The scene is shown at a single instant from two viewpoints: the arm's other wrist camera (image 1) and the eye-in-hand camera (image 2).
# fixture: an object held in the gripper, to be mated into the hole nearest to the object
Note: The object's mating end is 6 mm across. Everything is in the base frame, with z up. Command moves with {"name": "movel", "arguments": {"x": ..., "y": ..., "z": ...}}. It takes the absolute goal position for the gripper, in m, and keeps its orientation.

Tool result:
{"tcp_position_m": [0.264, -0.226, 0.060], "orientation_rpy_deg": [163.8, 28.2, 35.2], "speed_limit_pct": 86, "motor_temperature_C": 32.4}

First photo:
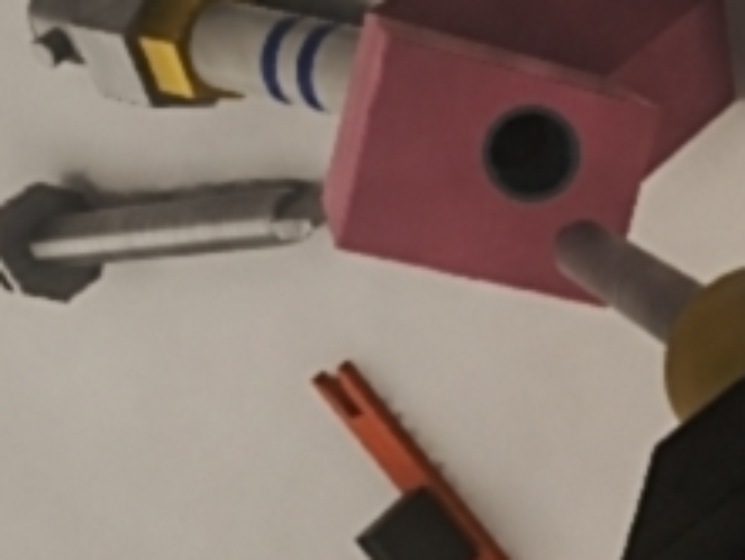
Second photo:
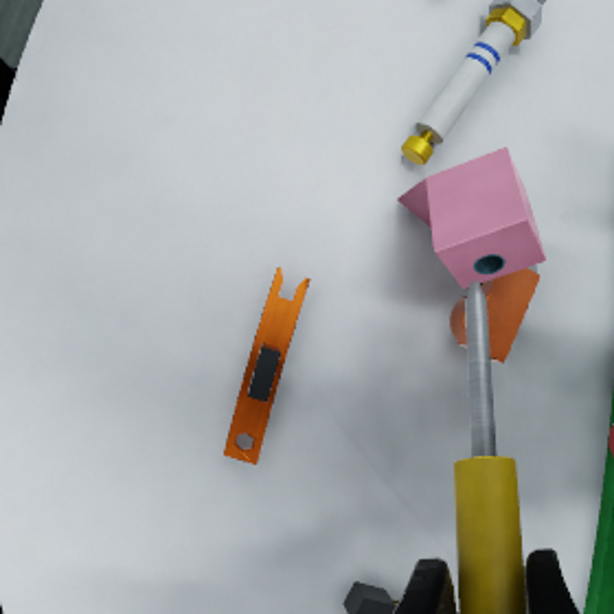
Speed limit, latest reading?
86%
